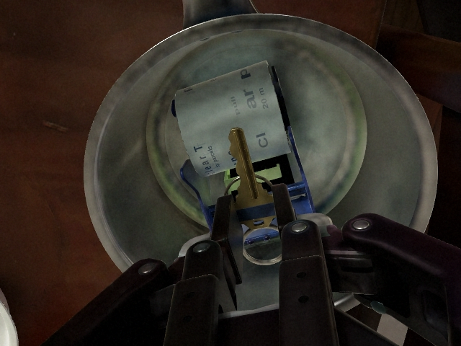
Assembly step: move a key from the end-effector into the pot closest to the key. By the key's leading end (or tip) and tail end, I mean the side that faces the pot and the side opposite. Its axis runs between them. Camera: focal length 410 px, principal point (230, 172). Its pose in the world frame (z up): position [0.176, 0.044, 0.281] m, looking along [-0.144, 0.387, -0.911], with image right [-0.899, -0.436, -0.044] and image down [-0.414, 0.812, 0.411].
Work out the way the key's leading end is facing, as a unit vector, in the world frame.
[0.04, -0.03, -1.00]
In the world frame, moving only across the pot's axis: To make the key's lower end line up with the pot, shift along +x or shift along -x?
+x
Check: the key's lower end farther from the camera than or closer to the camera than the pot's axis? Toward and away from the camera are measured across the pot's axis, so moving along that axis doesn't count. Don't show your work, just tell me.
Farther
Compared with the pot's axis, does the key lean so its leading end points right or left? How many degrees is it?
Left, 1 degree
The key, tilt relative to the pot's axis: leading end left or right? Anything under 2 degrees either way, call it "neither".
neither
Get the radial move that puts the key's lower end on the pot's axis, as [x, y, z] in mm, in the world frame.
[4.8, -8.0, 0.0]
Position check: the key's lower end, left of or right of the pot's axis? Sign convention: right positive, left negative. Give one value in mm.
0.3
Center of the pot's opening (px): (256, 200)
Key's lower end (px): (258, 219)
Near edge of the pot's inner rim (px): (250, 22)
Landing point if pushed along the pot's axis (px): (258, 218)
